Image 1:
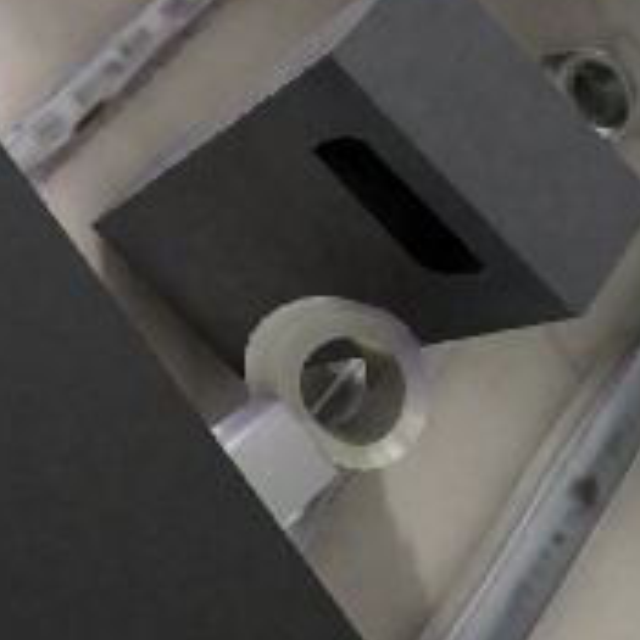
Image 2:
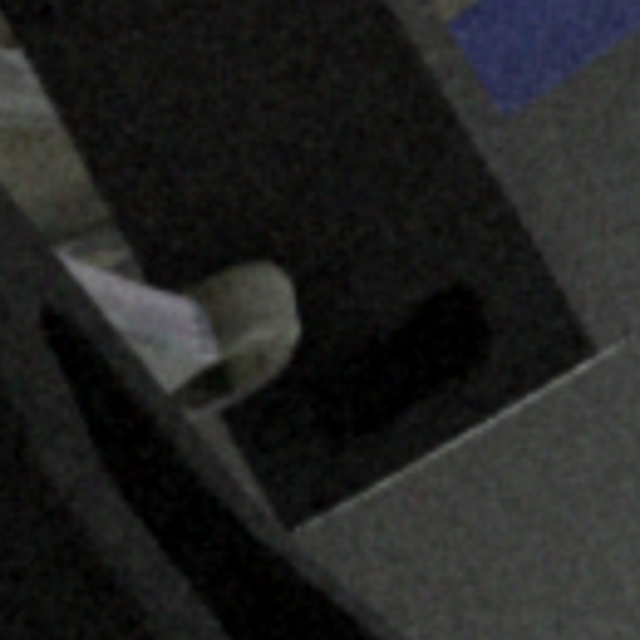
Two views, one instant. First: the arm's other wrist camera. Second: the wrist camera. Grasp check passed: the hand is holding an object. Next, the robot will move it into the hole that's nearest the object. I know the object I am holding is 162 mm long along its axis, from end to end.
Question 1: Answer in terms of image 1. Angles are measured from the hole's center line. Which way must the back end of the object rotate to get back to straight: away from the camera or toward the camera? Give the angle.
Toward the camera, 6°
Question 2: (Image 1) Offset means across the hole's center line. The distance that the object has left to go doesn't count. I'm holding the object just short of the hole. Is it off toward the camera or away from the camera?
It's off away from the camera.
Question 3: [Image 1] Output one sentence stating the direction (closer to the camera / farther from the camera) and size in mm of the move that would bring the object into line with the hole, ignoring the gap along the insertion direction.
Move it 13.3 mm closer to the camera.
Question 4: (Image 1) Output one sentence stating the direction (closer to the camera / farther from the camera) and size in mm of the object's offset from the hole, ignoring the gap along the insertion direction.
The object is 13.3 mm farther from the camera.
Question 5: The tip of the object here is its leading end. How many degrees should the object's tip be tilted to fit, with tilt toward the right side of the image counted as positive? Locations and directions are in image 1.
-12°
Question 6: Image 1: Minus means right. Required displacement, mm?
10.1 mm
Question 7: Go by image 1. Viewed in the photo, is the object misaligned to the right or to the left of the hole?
Right
